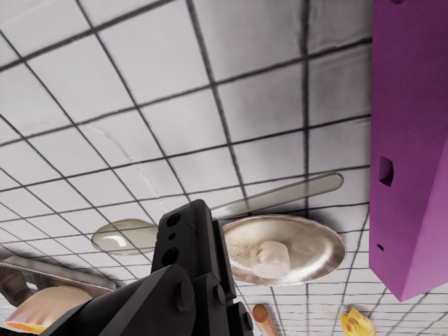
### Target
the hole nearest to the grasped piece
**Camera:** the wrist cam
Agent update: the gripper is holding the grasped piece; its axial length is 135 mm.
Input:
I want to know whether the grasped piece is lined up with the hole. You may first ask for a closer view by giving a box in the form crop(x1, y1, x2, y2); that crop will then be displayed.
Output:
crop(250, 70, 430, 250)
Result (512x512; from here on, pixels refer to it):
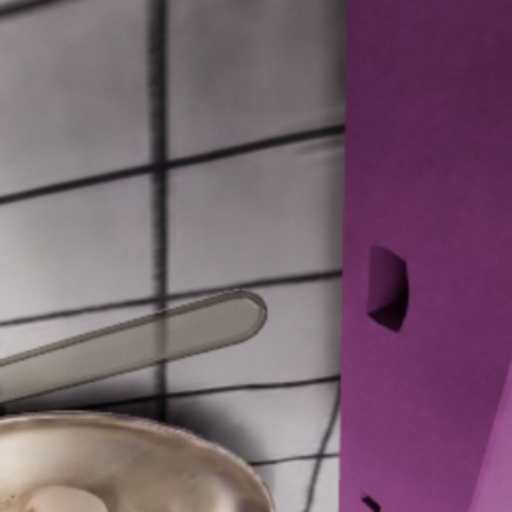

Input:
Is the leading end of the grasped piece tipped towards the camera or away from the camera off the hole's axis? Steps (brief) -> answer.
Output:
If it were straight, the grasped piece would be seen about 66° from end-on
It's seen about 76° from end-on
Its back end leans 76 - 66 = 10° away from the camera, so its leading end points towards the camera
=> Towards

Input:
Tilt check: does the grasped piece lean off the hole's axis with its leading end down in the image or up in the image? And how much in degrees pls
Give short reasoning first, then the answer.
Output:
Leading end at [268, 309]
30 mm back along its center line: [61, 366]
If it were straight, that would be at [76, 401]
The difference has a component of 40.9 px up in the image
At about 6.87 px/mm, that's 40.9 / 6.87 = 6.0 mm
Its back end leans asin(6.0 / 30) = 12° that way, so its leading end points down in the image
=> 12 degrees down

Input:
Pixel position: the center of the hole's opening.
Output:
[387, 291]

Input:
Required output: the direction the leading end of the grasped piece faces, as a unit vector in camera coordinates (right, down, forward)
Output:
[0.91, -0.31, -0.27]

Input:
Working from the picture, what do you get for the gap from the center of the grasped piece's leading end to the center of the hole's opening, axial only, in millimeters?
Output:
15.1

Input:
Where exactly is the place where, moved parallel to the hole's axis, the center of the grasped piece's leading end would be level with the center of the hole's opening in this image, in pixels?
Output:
[368, 261]
